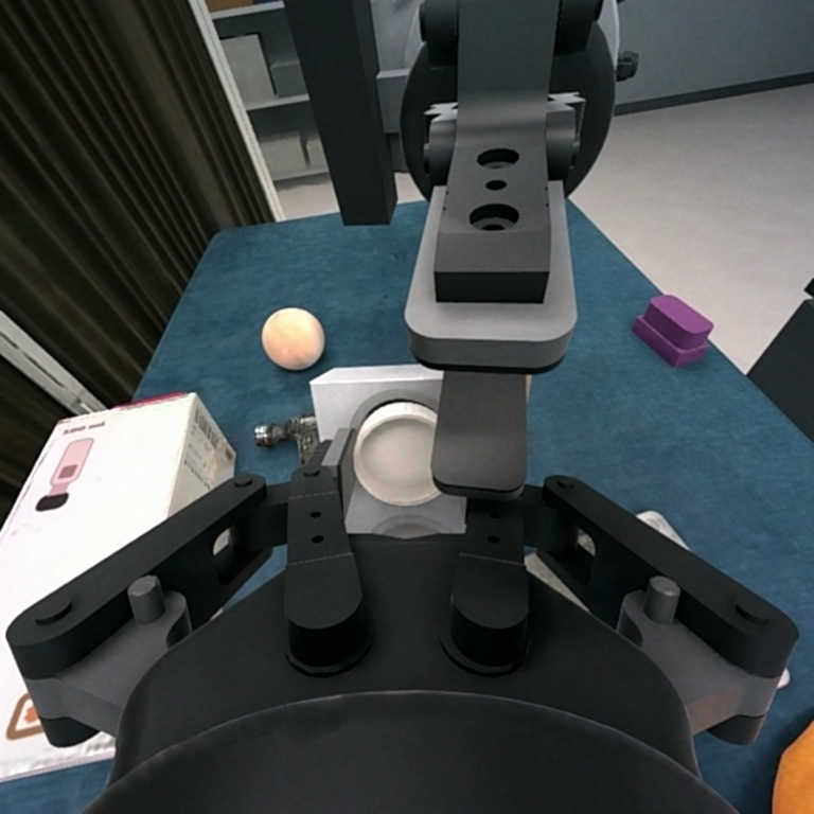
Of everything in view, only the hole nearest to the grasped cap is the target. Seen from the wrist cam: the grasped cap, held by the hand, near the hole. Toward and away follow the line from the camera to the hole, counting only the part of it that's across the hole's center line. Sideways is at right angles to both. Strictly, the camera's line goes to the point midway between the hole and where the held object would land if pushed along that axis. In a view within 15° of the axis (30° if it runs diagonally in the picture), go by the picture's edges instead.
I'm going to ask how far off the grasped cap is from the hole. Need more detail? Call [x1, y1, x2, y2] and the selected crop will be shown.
[310, 370, 510, 570]
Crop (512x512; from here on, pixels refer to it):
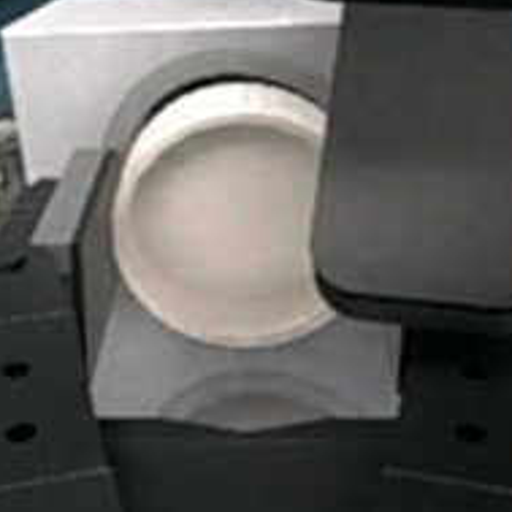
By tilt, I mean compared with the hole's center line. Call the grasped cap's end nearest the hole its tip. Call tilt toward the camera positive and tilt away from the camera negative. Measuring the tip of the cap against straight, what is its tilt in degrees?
-5.8°
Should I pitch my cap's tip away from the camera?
No.
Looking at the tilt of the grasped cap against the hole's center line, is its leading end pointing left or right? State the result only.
left
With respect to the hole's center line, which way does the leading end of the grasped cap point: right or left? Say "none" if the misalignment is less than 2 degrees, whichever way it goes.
left
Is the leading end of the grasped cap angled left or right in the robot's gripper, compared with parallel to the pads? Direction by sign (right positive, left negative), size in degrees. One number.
0.8
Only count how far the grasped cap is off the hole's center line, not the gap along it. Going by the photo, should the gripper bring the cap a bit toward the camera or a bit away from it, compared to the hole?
A bit away from the camera, 4 mm.
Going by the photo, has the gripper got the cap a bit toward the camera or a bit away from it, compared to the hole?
A bit toward the camera, 4 mm.
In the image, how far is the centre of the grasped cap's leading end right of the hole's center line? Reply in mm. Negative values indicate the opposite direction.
0
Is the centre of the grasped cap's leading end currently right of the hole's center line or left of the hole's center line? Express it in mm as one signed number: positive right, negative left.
0
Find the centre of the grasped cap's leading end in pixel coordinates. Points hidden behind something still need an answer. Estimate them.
[243, 193]
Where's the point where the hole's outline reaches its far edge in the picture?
[190, 286]
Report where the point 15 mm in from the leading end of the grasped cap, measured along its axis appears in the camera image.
[242, 233]
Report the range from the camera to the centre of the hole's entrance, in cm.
17.5 cm
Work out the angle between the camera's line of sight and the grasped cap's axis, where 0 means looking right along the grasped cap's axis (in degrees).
24.2 degrees
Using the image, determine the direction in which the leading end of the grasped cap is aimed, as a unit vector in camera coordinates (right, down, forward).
[0.01, -0.32, 0.95]
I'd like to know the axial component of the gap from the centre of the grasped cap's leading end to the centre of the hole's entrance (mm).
7 mm
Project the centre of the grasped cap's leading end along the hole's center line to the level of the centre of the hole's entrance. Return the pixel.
[252, 176]
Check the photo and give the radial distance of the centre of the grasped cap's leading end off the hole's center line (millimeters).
4 mm
